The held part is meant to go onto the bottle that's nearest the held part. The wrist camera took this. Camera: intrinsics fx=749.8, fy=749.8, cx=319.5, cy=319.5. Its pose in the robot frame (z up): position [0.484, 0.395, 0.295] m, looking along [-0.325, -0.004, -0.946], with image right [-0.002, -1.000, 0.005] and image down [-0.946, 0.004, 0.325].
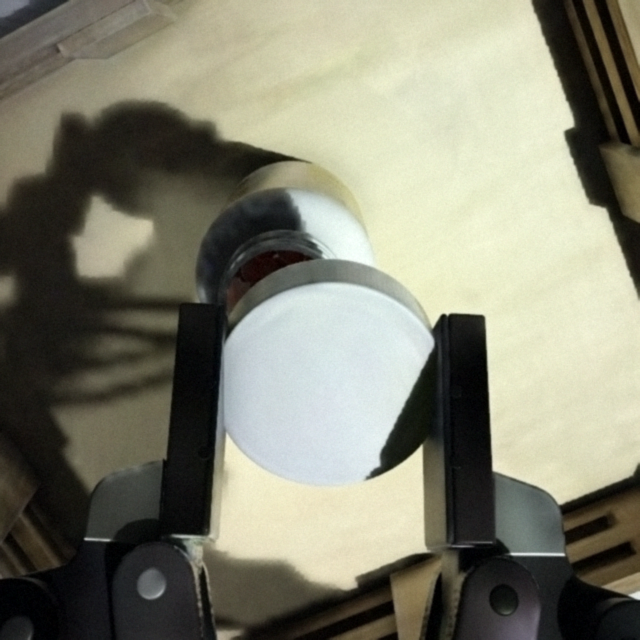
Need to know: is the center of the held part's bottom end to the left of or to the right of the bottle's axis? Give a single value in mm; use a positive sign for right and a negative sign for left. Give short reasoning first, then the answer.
Leading end at [328, 361], bottle at [282, 304]
Gap along the axis ≈ 68.2 mm
Pushed straight on, it lands at [324, 266]
Its miss has a component of 39.3 px right
Scale that way ≈ 3.67 px/mm
Offset = 39.3 / 3.67 = 10.7 mm
Answer: 10.7

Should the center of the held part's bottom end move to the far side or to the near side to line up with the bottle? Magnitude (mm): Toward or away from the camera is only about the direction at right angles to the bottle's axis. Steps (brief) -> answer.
Leading end at [328, 361], bottle at [282, 304]
Gap along the axis ≈ 68.2 mm
Pushed straight on, it lands at [324, 266]
Its miss has a component of 41.3 px to the near side
Scale that way ≈ 3.52 px/mm
Offset = 41.3 / 3.52 = 11.7 mm
Answer: Far side, 11.7 mm

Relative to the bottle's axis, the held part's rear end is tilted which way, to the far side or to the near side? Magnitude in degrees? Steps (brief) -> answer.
If it were straight, the held part would be seen about 22° from end-on
It's seen about 27° from end-on
Its rear end leans 27 - 22 = 5° to the far side, so its leading end points to the near side
Answer: Far side, 5°

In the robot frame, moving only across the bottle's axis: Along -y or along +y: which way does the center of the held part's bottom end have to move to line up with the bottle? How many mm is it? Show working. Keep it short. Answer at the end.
Move right ≈ -10.7 mm, along [-0.06, -1.00, 0.00]
Move to the far side ≈ 11.7 mm, along [-1.00, 0.06, 0.00]
y: -10.7 × -1.0 + 11.7 × 0.06 = 11.4 mm
Answer: +y, 11.4 mm

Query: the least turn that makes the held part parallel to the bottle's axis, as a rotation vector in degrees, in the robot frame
[-1, 5, 0]

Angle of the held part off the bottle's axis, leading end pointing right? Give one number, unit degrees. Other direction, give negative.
-1

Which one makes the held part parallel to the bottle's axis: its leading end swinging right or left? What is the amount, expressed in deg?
Right, 1°

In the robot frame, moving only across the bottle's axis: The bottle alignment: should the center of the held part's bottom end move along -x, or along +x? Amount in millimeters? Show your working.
Move right ≈ -10.7 mm, along [-0.06, -1.00, 0.00]
Move to the far side ≈ 11.7 mm, along [-1.00, 0.06, 0.00]
x: -10.7 × -0.06 + 11.7 × -1.0 = -11.1 mm
Answer: -x, 11.1 mm

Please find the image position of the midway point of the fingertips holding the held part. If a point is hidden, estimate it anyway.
[331, 321]

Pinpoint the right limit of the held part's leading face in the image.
[435, 366]

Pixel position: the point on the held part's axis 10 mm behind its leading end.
[329, 387]

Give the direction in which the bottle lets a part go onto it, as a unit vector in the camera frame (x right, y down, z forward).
[-0.01, -0.32, 0.95]

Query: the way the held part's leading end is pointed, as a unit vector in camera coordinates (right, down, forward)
[-0.02, -0.40, 0.92]

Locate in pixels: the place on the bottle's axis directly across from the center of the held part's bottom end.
[267, 415]
